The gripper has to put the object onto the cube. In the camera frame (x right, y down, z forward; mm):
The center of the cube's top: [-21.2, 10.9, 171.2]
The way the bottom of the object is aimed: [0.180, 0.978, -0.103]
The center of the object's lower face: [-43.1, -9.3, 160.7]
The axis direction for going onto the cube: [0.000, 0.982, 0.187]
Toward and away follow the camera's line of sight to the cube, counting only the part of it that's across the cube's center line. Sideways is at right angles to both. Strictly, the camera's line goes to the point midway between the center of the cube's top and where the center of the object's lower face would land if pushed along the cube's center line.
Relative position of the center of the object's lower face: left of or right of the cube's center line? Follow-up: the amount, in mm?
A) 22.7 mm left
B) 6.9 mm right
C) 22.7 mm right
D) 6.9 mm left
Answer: A

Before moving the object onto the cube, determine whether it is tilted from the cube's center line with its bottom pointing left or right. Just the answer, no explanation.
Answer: Right

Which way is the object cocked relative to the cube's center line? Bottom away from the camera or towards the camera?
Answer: Towards

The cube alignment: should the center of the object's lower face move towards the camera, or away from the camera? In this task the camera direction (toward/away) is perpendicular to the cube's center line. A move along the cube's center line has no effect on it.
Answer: Away
